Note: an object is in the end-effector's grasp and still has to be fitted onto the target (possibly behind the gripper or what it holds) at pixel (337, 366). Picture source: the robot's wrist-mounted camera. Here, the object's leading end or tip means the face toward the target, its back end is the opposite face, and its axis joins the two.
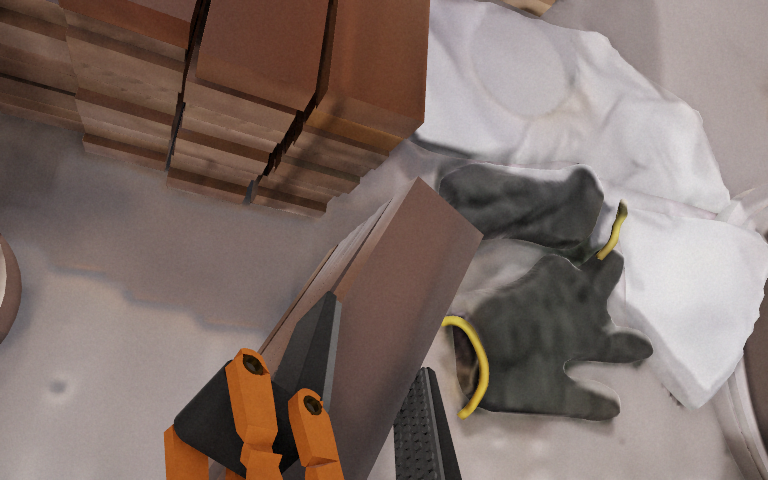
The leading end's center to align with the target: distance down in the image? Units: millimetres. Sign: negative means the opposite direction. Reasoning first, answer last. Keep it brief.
Leading end at (347, 365), target at (337, 366)
Gap along the axis ≈ 14.4 mm
Pushed straight on, it lands at (336, 365)
Its miss has a component of 0.6 px up in the image
Scale that way ≈ 2.27 px/mm
Offset = 0.6 / 2.27 = 0.3 mm
Final answer: 0.3
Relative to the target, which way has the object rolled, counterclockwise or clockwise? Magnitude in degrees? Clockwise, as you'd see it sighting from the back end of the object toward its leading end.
counterclockwise, 1°
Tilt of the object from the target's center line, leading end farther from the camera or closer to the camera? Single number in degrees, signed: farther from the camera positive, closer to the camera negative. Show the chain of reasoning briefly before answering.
If it were straight, the object would be seen about 20° from end-on
It's seen about 26° from end-on
Its back end leans 26 - 20 = 6° farther from the camera, so its leading end points closer to the camera
Final answer: -6
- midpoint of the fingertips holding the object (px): (367, 347)
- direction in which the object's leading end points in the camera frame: [-0.49, 0.23, 0.84]
